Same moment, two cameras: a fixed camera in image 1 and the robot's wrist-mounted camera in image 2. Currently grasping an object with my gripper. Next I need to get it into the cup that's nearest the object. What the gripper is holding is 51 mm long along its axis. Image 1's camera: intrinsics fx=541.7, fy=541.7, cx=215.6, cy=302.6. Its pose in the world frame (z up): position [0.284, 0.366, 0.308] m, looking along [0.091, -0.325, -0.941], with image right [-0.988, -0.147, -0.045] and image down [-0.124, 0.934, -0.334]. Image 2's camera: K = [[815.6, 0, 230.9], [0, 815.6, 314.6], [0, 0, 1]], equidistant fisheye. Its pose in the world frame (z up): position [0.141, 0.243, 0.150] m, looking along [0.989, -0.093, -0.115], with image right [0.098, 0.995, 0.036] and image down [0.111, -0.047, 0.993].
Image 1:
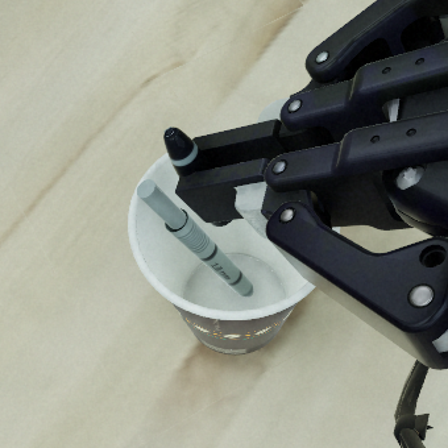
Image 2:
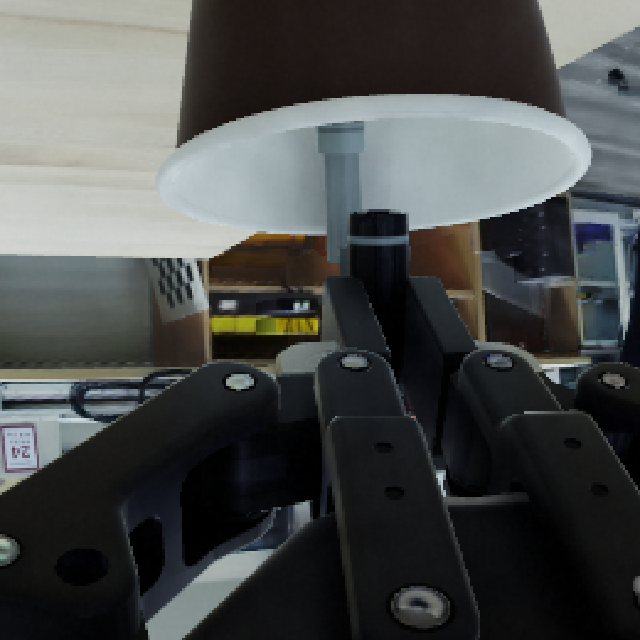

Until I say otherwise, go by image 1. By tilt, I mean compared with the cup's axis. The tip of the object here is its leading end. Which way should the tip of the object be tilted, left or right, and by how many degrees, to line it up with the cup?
Left, 17 degrees
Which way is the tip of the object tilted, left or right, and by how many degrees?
Right, 17 degrees
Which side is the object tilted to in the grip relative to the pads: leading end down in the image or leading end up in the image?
Up
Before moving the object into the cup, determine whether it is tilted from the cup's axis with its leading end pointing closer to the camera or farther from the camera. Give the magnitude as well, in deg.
5 deg closer
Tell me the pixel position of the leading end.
(221, 213)
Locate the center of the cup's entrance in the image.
(232, 218)
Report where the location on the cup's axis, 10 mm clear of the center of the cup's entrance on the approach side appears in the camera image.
(232, 206)
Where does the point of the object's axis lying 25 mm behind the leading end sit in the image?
(199, 178)
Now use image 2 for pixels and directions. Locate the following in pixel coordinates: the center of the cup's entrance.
(375, 188)
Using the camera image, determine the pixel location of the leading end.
(377, 211)
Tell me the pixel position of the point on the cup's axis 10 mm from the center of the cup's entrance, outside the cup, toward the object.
(378, 237)
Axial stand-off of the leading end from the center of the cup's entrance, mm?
3.8 mm
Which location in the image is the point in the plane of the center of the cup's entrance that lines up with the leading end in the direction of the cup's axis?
(376, 194)
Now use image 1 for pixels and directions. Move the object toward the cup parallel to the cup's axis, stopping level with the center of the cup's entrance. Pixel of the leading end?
(222, 218)
